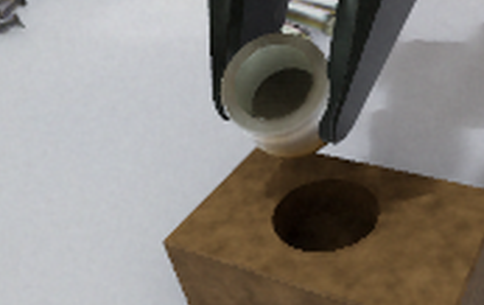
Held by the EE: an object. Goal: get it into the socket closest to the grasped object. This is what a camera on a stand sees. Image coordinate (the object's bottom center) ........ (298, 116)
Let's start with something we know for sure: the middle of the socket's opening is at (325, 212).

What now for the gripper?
Tilt the object's top 12° right and 32° away from the camera, pivoting on its bottom. Move the object 1.6 mm right and 9.7 mm towards the camera. Then guide it straight in.
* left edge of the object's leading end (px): (252, 128)
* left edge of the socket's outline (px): (271, 222)
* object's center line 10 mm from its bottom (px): (277, 86)
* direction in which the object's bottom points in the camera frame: [0.20, 0.30, 0.93]
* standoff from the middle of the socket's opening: 11.1 mm
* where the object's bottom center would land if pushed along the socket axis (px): (308, 175)
